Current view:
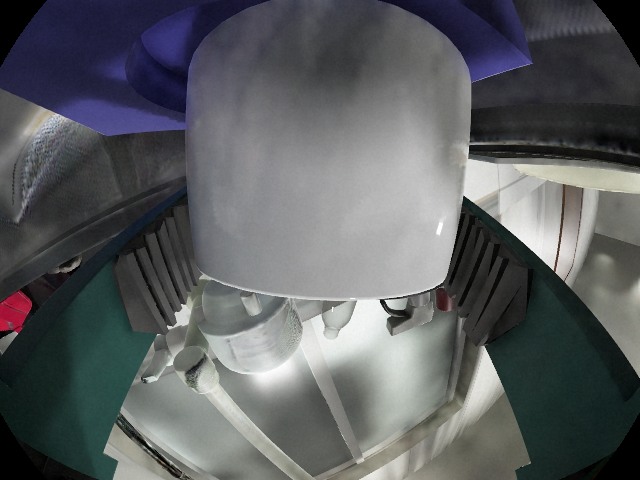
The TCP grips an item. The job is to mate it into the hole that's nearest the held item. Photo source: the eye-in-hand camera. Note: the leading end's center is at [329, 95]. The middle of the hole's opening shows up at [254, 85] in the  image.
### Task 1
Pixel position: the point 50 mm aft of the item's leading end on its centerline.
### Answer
[321, 262]

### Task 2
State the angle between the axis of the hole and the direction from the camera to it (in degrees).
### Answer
65 degrees

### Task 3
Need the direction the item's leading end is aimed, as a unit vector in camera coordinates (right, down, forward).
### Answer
[0.05, -1.00, -0.08]

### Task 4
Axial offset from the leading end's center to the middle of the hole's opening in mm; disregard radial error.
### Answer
5.8 mm

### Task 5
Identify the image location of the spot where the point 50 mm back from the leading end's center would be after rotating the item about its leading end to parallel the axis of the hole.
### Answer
[322, 260]

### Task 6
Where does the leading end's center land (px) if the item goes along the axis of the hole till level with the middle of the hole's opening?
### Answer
[329, 79]

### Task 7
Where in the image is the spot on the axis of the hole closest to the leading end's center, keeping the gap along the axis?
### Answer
[252, 101]

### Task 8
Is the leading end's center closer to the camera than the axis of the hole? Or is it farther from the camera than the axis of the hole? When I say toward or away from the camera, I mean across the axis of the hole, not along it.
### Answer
closer

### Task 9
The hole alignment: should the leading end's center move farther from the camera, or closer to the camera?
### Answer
farther

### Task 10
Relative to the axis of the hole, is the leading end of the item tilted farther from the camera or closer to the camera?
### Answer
farther

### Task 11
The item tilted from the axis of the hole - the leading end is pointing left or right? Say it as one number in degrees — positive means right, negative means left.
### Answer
1

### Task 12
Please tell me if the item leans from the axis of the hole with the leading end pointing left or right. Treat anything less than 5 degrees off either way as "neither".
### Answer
neither
